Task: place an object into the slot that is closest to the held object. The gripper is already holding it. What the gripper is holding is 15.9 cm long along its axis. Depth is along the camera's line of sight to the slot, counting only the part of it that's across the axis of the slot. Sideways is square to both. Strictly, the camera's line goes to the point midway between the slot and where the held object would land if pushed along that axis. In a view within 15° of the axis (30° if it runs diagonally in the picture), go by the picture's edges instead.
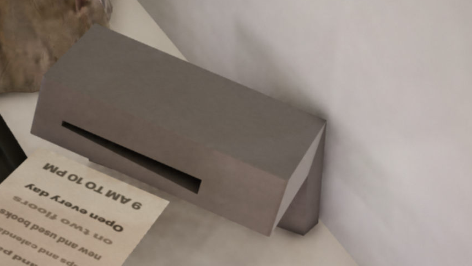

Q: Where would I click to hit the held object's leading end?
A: (104, 174)
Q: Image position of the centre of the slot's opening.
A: (130, 152)
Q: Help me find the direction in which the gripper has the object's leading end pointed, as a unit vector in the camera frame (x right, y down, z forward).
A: [0.30, -0.37, 0.88]
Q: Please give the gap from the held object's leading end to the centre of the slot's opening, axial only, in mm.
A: 15.4
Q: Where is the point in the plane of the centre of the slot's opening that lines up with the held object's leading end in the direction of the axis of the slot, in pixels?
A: (120, 154)
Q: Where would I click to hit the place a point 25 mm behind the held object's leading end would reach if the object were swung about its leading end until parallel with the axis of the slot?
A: (75, 208)
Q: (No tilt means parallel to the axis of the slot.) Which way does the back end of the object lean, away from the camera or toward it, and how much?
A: Toward the camera, 5 degrees.
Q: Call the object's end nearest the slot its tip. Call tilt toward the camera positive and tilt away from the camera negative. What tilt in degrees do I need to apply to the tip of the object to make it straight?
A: +5°
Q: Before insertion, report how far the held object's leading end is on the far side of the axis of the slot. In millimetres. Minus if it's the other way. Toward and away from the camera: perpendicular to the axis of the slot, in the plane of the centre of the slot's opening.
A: 3.6
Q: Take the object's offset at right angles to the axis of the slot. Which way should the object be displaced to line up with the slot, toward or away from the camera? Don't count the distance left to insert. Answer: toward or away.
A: toward
